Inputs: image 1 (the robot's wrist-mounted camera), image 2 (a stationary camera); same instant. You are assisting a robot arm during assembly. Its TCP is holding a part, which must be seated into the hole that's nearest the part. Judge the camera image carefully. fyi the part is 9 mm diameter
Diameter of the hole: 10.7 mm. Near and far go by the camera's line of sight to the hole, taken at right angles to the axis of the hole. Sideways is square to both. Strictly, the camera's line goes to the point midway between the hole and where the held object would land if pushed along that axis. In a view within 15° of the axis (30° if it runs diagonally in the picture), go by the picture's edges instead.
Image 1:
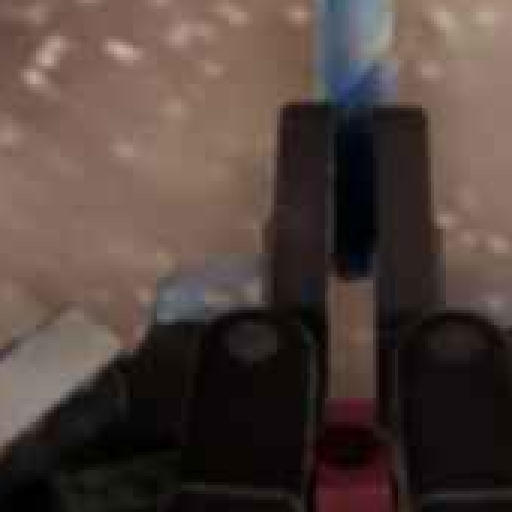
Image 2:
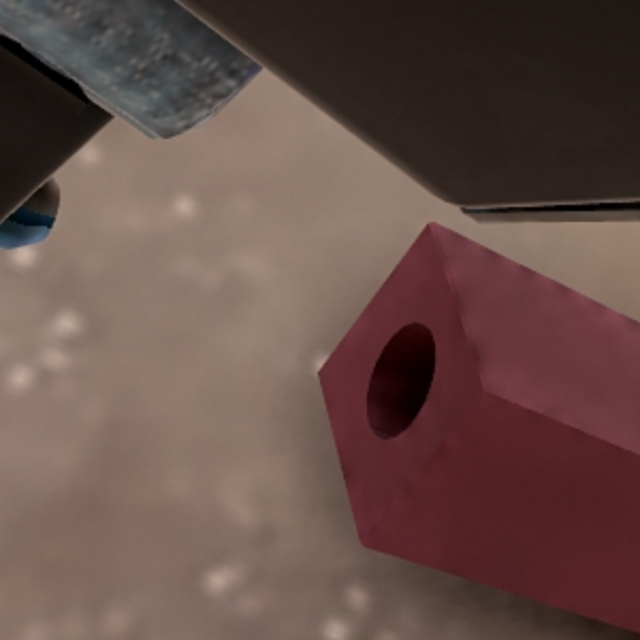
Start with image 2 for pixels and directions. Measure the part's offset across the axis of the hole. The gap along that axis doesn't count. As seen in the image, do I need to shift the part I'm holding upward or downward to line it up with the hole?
downward
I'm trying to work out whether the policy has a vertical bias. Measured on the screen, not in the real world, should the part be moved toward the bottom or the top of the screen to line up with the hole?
Bottom
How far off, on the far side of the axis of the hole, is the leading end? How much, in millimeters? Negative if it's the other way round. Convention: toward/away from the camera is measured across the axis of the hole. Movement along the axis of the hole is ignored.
-0.8
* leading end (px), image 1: (353, 274)
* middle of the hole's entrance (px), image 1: (346, 445)
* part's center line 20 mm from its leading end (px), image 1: (353, 145)
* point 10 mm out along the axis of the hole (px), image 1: (346, 394)
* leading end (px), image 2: (47, 212)
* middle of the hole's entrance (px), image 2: (400, 380)
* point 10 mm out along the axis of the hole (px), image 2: (301, 341)
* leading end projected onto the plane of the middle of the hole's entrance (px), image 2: (411, 362)
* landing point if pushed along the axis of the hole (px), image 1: (350, 454)
